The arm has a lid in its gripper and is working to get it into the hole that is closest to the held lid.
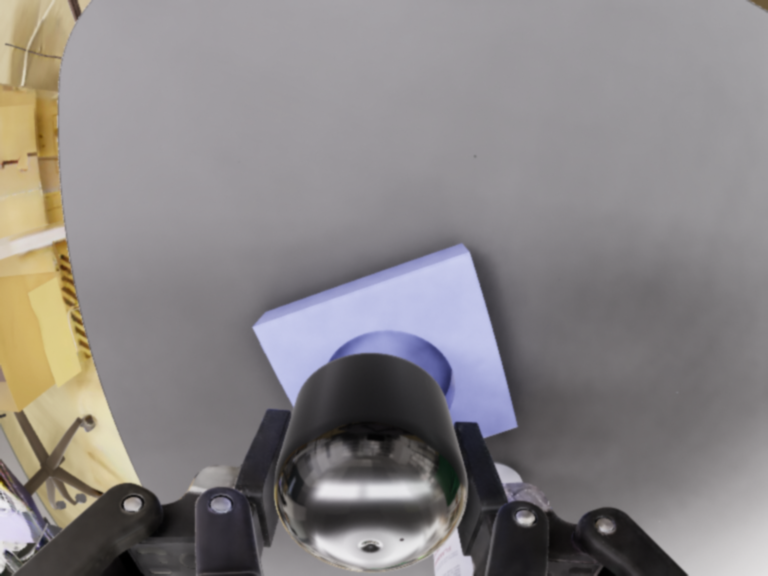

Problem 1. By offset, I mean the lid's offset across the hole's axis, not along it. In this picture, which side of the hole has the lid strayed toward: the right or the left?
It has strayed toward the left.

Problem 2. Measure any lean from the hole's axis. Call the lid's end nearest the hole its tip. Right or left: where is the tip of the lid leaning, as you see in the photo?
left

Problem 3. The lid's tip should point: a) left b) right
b

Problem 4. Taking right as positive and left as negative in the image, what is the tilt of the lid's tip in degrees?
-3°

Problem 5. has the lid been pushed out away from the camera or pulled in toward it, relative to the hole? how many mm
pulled in toward the camera, 4.3 mm

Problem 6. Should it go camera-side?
No.

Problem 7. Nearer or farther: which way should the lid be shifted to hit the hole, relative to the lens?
Farther
